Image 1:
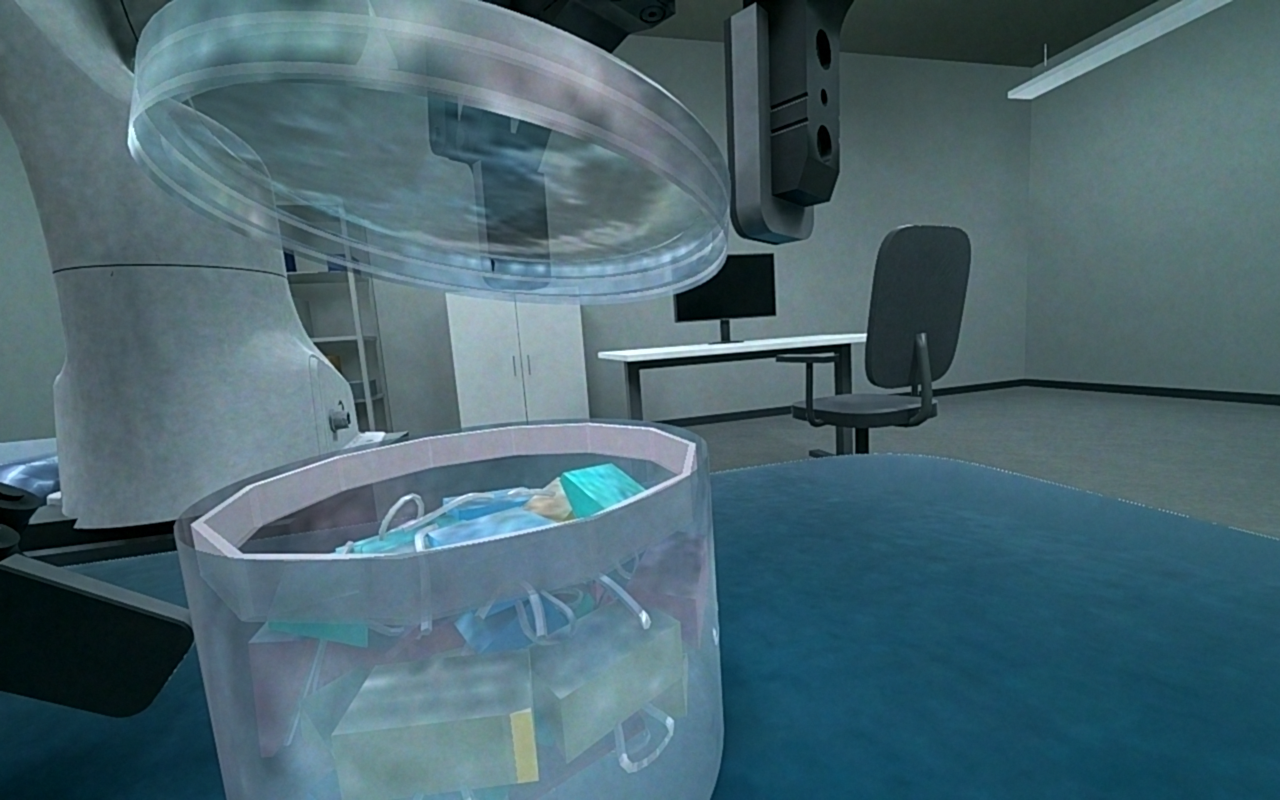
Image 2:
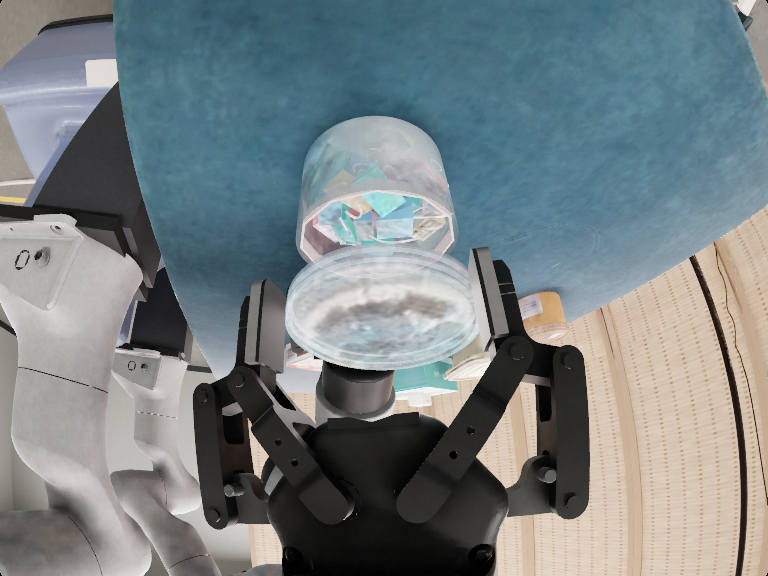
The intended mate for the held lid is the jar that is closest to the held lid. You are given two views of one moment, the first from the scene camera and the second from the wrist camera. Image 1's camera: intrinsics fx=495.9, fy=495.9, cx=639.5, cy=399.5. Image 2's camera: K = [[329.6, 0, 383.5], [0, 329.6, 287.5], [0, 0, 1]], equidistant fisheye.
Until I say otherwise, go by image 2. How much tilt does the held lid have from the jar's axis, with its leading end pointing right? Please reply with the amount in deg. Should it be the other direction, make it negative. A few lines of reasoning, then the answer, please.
Leading end at [384, 310]
10 mm back along its center line: [384, 327]
If it were straight, that would be at [385, 329]
The difference has a component of 0.8 px left
At about 1.96 px/mm, that's 0.8 / 1.96 = 0.4 mm
Its rear end leans asin(0.4 / 10) = 2° that way, so its leading end points right
Answer: 2

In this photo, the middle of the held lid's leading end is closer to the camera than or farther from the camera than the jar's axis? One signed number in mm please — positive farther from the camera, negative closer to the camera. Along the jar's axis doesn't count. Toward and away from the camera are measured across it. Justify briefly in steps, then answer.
Image 2: leading end at [384, 310], jar at [377, 243]
Image 1: leading end at [479, 247], jar at [481, 463]
Let g be the gap along the axis, d the offset away from image 2's camera, and s the offset to the right in image 2
s ≈ 1.2 mm
In image 2 it looks 35.5 mm out along the axis: 0.84 g + 0.55 d = 35.5
In image 1 it looks 4.4 mm across the axis (right is positive): -0.94 d + 0.33 s = 4.4
Solving: g = 45.1 mm, d = -4.3 mm
Answer: -4.3

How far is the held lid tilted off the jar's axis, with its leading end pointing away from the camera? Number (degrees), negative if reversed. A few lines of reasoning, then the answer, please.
Leading end at [384, 310]
10 mm back along its center line: [384, 327]
If it were straight, that would be at [385, 329]
The difference has a component of 1.3 px closer to the camera
At about 0.62 px/mm, that's 1.3 / 0.62 = 2.1 mm
Its rear end leans asin(2.1 / 10) = 12° that way, so its leading end points farther from the camera
Answer: 12
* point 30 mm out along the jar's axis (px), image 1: [465, 323]
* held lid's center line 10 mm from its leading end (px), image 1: [482, 200]
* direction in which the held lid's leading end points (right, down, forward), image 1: [-0.07, 1.00, -0.03]
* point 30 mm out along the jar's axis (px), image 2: [380, 288]
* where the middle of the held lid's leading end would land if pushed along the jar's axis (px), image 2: [379, 239]
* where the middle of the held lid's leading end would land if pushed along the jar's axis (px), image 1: [502, 460]

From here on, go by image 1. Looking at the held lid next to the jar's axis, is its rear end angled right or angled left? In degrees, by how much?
10° right
